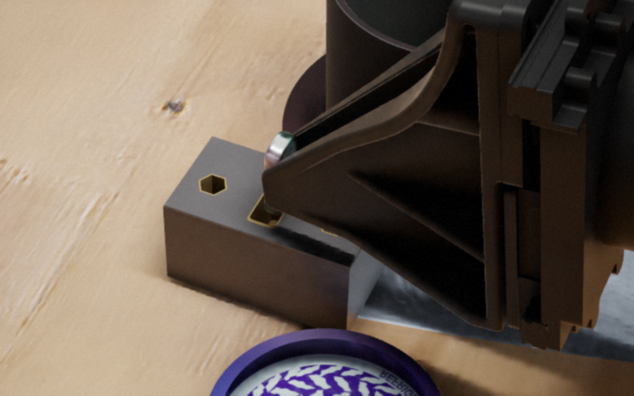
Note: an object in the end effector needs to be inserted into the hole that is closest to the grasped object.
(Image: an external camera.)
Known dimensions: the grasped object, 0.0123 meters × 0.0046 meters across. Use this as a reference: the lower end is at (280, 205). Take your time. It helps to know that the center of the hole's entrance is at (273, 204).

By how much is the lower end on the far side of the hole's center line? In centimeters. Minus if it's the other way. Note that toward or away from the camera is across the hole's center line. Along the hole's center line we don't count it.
-0.2

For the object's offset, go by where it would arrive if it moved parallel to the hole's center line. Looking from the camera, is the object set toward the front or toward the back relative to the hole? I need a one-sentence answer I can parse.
It is set toward the front.

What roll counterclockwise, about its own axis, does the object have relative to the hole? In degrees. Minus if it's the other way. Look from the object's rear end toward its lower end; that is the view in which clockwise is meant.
-2

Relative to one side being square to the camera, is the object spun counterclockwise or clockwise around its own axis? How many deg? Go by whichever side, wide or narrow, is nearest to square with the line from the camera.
Clockwise, 27°

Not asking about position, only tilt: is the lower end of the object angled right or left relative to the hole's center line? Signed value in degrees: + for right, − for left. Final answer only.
0
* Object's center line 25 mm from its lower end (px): (280, 142)
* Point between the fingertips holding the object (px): (274, 171)
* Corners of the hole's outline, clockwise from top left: (271, 182), (297, 190), (274, 227), (248, 218)
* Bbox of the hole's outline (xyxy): [248, 182, 297, 227]
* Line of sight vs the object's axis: 44°
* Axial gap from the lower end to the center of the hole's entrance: 0.2 cm
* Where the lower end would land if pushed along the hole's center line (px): (280, 208)
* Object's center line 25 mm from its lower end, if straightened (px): (281, 141)
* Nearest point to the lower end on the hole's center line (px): (273, 200)
